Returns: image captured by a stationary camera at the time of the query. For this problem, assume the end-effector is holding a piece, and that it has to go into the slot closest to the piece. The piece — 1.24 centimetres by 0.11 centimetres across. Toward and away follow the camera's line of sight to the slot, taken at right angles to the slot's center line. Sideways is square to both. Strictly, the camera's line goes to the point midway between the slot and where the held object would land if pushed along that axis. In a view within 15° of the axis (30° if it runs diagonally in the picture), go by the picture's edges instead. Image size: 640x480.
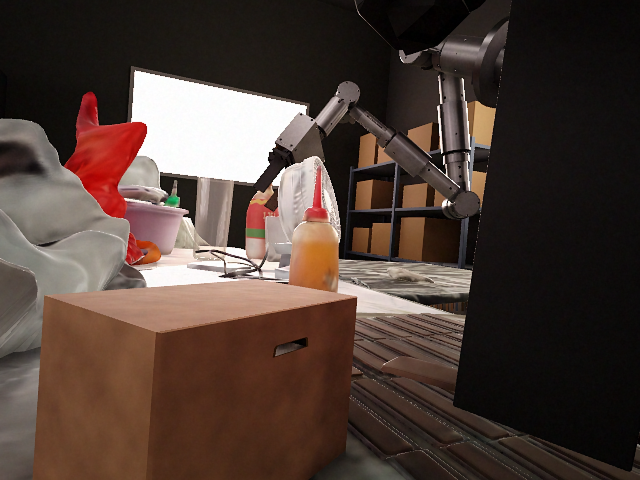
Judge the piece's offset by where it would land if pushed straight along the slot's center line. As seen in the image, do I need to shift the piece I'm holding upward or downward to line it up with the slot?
downward
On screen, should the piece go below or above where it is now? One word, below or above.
below
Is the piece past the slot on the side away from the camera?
No
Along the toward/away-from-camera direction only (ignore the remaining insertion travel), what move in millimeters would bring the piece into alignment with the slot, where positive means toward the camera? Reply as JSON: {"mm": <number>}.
{"mm": -4}
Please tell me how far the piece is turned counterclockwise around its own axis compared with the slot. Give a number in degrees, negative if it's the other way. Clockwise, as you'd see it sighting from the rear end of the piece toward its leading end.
0
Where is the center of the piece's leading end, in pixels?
[389, 361]
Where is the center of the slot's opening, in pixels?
[291, 346]
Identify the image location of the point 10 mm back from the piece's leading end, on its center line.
[431, 372]
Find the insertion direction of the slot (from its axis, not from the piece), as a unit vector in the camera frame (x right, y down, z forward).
[-0.82, -0.07, 0.56]
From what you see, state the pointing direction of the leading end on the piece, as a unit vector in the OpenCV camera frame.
[-0.82, -0.08, 0.56]
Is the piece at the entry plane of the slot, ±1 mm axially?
No
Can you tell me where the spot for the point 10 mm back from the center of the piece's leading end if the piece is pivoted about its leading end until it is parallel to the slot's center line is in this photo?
[431, 372]
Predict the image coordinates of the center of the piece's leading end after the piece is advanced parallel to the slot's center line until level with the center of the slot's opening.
[287, 334]
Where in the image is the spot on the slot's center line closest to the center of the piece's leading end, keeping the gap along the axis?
[392, 374]
